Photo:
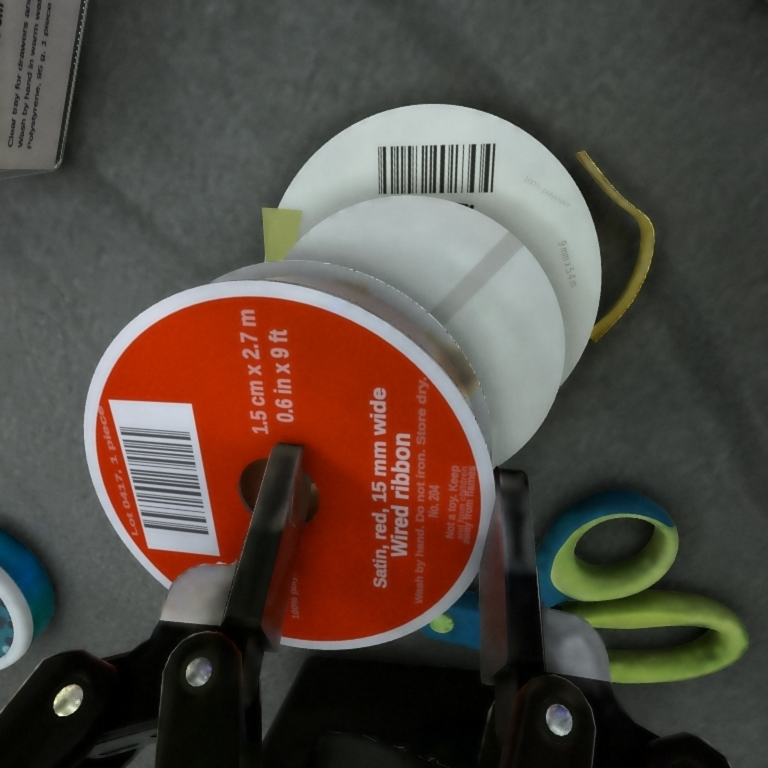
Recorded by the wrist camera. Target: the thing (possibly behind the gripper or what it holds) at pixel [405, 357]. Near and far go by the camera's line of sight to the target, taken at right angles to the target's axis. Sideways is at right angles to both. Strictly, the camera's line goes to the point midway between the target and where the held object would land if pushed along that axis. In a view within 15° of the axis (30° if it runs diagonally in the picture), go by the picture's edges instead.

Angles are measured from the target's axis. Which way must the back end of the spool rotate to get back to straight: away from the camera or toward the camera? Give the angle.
Toward the camera, 4°

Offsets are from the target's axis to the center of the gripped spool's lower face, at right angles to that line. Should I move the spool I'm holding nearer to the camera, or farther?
I should move it nearer.

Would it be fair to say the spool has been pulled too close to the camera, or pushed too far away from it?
pushed

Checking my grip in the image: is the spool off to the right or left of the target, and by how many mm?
Left, 13.2 mm

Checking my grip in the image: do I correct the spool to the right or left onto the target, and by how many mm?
Right, 13.2 mm

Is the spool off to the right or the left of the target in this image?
The left
